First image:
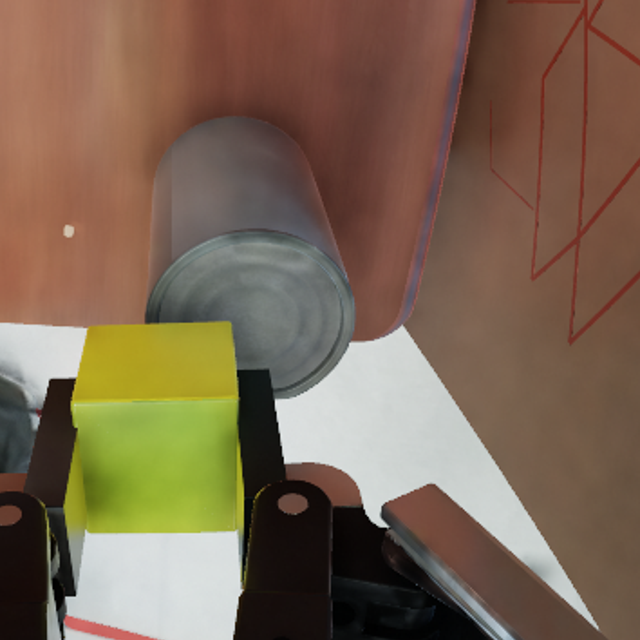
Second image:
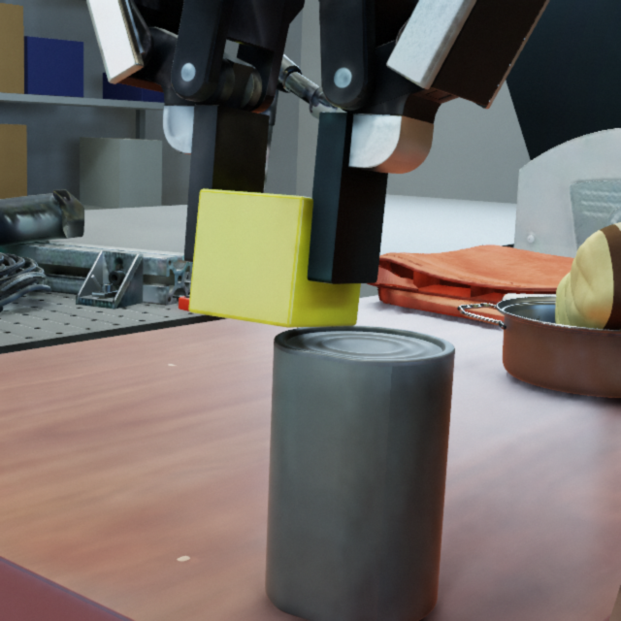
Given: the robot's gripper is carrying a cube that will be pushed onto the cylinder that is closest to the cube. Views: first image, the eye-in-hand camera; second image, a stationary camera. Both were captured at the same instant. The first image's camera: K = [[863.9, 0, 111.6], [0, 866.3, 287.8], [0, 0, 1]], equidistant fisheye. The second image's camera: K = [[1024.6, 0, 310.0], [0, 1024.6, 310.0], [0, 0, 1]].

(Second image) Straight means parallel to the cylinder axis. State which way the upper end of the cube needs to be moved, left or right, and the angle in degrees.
Left, 3 degrees
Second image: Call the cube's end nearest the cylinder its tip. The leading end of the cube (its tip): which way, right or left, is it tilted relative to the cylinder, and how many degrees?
Left, 3°
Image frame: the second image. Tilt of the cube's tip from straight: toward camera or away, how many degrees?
Toward, 6°
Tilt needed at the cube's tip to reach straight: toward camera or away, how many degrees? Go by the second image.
Away, 6°
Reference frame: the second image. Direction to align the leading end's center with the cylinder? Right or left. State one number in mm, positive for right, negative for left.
22
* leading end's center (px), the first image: x=162, y=387
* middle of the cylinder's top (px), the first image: x=250, y=323
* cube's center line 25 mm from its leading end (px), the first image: x=158, y=459
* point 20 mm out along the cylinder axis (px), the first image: x=257, y=384
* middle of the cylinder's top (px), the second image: x=364, y=344
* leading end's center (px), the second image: x=274, y=319
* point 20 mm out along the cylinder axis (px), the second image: x=368, y=261
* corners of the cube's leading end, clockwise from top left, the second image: x=186, y=312, x=261, y=311, x=357, y=326, x=289, y=328
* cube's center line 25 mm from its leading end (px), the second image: x=284, y=214
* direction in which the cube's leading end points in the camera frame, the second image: [-0.10, 0.99, 0.07]
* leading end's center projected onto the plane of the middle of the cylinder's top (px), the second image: x=273, y=340
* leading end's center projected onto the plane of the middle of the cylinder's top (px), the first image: x=163, y=371
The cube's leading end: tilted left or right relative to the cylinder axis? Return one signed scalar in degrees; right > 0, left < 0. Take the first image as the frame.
0
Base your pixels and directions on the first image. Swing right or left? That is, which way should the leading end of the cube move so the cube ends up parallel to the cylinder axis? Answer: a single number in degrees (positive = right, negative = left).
0
